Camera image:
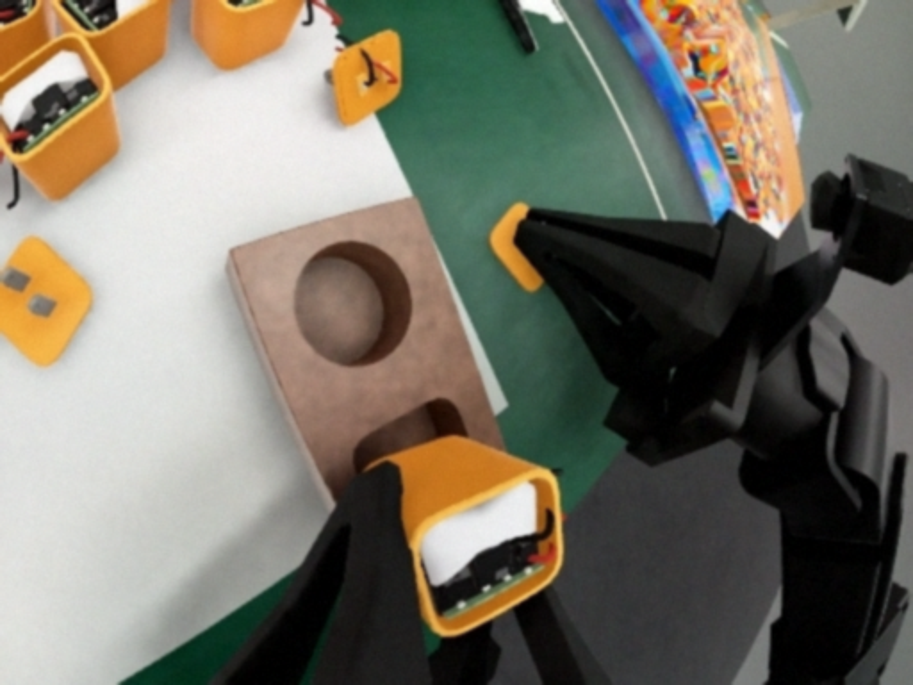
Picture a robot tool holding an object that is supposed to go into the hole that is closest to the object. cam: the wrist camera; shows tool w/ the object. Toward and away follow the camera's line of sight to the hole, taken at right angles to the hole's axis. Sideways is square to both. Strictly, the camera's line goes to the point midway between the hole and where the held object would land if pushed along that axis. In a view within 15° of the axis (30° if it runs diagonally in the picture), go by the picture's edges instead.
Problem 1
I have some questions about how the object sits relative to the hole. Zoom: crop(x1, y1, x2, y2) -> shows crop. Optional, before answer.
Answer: crop(210, 300, 550, 640)
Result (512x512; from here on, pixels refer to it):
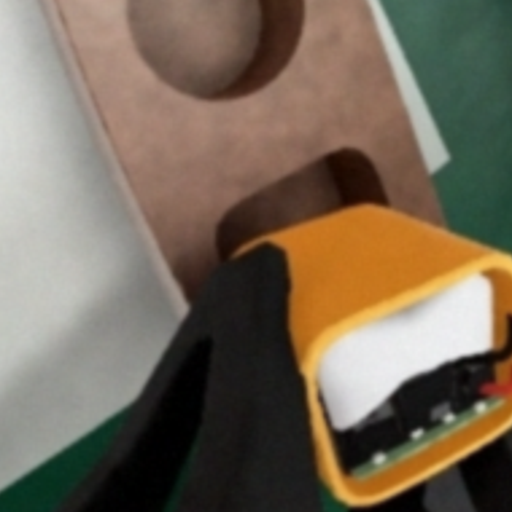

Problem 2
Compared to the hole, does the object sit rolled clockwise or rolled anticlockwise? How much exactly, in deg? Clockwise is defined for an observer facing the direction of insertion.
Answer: clockwise, 9°

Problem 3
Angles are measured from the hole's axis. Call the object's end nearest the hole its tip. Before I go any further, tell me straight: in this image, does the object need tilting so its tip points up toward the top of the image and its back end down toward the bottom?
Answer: No

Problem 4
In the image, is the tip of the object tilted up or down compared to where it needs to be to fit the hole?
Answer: up

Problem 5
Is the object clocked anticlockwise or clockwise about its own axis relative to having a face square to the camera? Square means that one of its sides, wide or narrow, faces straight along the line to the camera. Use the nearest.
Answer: clockwise

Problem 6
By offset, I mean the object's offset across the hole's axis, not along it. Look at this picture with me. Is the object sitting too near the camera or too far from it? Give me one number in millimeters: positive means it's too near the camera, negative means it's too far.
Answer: +6.5 mm
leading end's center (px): (319, 295)
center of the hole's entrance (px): (319, 253)
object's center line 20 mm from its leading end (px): (379, 345)
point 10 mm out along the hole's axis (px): (345, 264)
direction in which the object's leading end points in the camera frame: [-0.50, -0.07, 0.87]
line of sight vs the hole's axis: 32°
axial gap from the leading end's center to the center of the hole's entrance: 1.70 cm
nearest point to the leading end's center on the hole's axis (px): (365, 272)
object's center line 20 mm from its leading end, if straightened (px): (386, 330)
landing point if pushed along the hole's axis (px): (277, 272)
